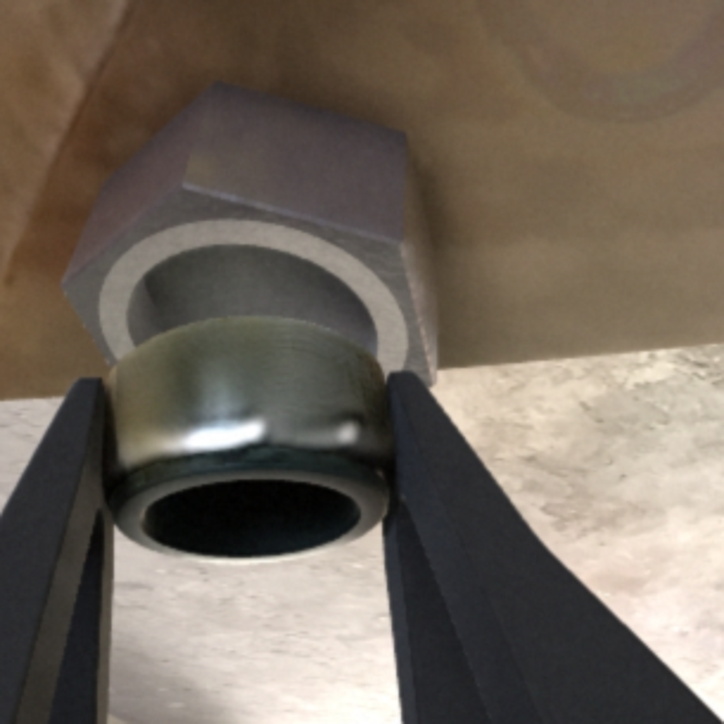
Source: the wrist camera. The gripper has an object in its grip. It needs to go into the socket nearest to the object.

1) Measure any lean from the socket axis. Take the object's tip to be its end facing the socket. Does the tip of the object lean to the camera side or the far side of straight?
It leans to the camera side, by 7.5°.
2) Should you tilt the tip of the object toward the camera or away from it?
away
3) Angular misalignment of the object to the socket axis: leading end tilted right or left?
Left
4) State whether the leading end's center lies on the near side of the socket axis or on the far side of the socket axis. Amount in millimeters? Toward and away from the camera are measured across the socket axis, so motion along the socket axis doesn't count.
10.7 mm to the near side
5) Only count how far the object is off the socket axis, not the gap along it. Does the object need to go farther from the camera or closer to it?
Farther from the camera, by 10.7 mm.
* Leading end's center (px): [245, 389]
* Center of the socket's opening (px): [250, 338]
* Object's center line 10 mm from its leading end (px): [248, 461]
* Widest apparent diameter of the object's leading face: 279 px
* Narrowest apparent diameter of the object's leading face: 138 px
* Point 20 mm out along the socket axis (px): [228, 449]
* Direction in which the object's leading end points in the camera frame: [-0.03, -0.83, 0.56]
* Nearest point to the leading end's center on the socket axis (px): [230, 435]
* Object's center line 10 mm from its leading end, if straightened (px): [232, 454]
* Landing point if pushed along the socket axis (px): [264, 290]
